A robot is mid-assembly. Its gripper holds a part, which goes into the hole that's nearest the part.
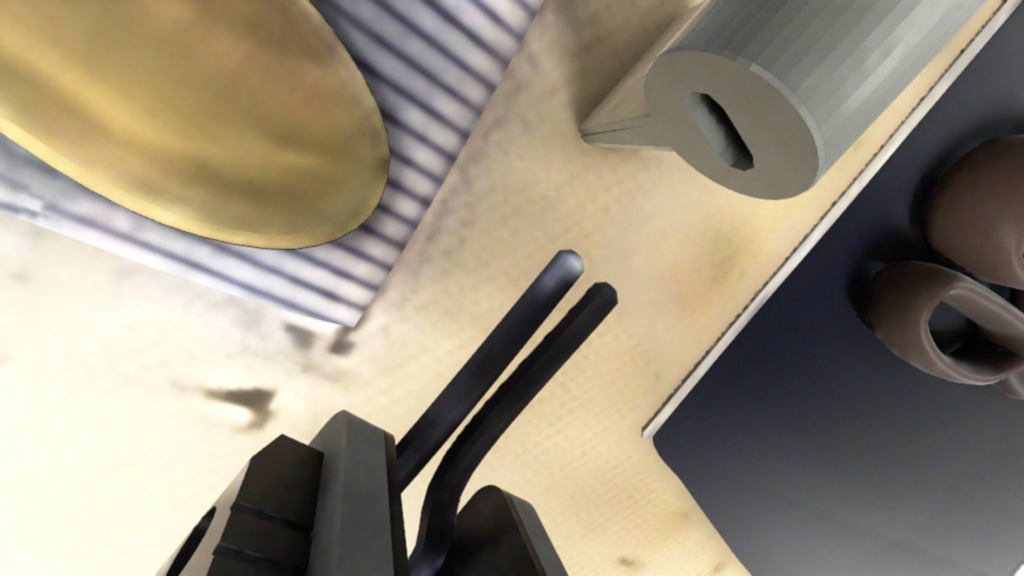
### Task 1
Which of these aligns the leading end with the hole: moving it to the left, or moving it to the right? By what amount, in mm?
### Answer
0.1 mm left

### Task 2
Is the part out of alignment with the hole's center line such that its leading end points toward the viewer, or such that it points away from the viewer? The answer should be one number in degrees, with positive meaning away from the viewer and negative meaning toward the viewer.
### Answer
3.7

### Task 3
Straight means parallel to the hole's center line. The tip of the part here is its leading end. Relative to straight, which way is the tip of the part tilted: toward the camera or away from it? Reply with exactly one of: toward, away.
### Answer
away

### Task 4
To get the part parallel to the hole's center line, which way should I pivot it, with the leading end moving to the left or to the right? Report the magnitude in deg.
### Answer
1.1 degrees right

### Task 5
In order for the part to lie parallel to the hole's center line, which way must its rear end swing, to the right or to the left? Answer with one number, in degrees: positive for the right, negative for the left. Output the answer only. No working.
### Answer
-1.1

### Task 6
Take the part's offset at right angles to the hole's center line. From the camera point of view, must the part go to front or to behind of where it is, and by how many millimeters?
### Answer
To behind, 2.3 mm

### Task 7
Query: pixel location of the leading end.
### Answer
[595, 270]

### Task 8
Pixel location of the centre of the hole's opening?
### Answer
[720, 133]

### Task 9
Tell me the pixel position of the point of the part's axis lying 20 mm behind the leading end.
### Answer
[497, 381]

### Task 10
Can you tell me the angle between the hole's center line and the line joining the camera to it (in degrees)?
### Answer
61.3

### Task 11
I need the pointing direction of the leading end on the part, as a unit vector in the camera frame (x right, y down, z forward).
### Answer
[0.66, -0.75, 0.02]

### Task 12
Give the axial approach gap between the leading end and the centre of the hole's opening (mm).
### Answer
25.6

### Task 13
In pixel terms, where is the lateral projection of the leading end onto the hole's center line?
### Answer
[593, 271]

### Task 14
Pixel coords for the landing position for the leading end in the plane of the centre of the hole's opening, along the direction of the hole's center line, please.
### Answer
[727, 126]
